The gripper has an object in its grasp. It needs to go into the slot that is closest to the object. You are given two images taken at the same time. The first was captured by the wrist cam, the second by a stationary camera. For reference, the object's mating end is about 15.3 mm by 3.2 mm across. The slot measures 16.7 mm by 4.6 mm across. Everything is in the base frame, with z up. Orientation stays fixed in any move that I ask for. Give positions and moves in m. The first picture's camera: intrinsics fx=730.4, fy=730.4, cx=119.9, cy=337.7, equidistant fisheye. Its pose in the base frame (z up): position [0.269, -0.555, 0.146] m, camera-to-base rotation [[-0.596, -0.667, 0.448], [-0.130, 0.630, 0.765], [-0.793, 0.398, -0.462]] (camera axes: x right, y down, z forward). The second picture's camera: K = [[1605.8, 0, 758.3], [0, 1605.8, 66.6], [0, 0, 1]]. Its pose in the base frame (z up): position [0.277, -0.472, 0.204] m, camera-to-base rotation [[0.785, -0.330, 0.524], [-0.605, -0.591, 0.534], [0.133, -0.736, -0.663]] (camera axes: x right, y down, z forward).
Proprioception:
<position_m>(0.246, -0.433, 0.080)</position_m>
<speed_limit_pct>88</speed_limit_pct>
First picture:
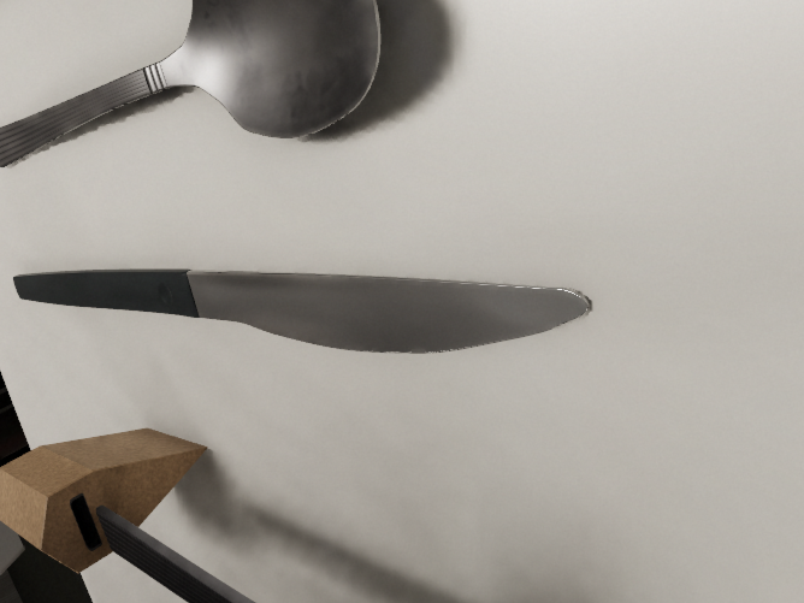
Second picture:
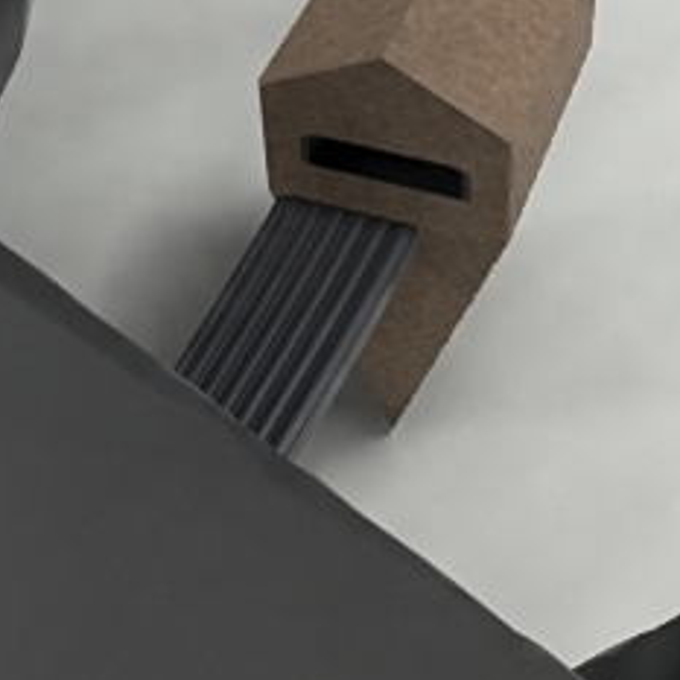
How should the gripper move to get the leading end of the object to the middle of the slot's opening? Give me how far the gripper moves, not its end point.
(0.004, 0.001, 0.003)
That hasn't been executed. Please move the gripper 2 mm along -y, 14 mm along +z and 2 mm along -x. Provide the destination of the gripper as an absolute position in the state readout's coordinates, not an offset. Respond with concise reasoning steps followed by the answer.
Now at (0.246, -0.433, 0.080)
Move by (-0.002, -0.002, 0.014)
x: 0.246 - 0.002 = 0.244
y: -0.433 - 0.002 = -0.435
z: 0.080 + 0.014 = 0.094
So: (0.244, -0.435, 0.094)
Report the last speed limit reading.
88%
